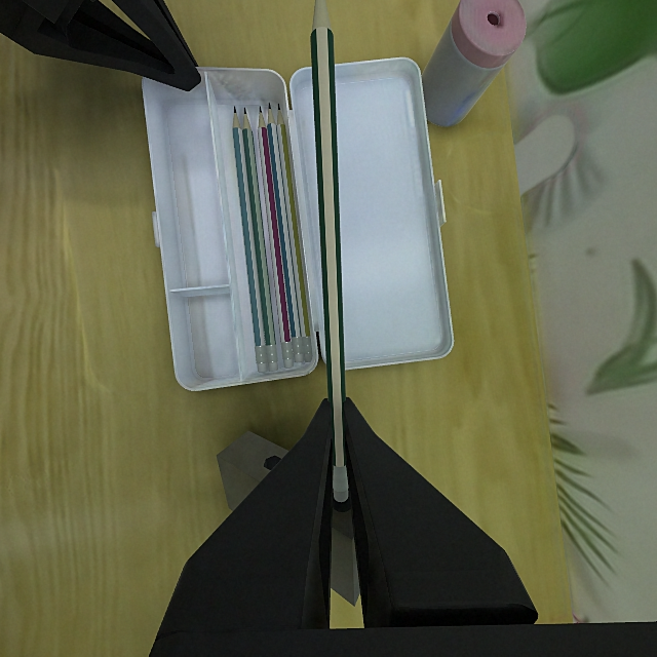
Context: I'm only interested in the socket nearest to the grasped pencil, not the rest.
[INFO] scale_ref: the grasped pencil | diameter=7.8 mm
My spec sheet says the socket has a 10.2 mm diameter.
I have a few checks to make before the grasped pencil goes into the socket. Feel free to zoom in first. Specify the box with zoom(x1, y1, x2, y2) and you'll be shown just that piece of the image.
zoom(260, 430, 370, 540)
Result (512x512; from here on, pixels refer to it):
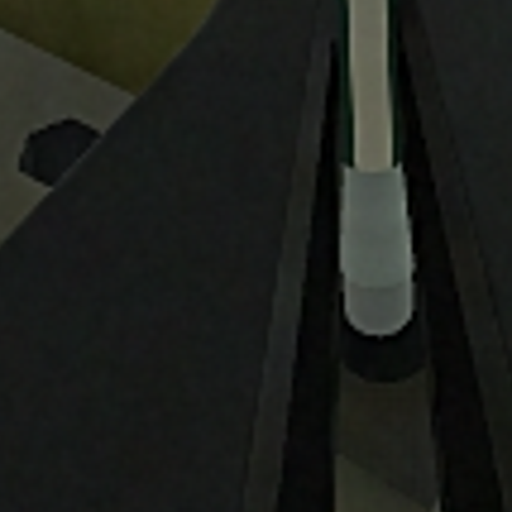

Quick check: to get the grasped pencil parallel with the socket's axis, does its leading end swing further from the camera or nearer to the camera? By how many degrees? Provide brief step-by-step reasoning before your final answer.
If it were straight, the grasped pencil would be seen about 39° from end-on
It's seen about 45° from end-on
Its tail end leans 45 - 39 = 6° further from the camera, so its leading end points nearer to the camera
Answer: 6° further

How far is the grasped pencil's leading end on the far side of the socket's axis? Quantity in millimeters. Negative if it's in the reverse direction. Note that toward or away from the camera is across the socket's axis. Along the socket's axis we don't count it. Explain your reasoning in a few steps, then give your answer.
Leading end at (379, 311), socket at (384, 330)
Gap along the axis ≈ 2.4 mm
Pushed straight in, it lands at (379, 330)
Its miss has a component of 0.8 px further from the camera
Scale that way ≈ 9.77 px/mm
Offset = 0.8 / 9.77 = 0.1 mm
Answer: 0.1

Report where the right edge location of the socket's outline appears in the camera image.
(437, 328)

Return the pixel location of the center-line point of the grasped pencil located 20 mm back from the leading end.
(371, 128)

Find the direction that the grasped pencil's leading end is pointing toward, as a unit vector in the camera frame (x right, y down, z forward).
[0.04, 0.98, 0.19]

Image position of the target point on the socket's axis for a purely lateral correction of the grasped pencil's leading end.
(383, 312)
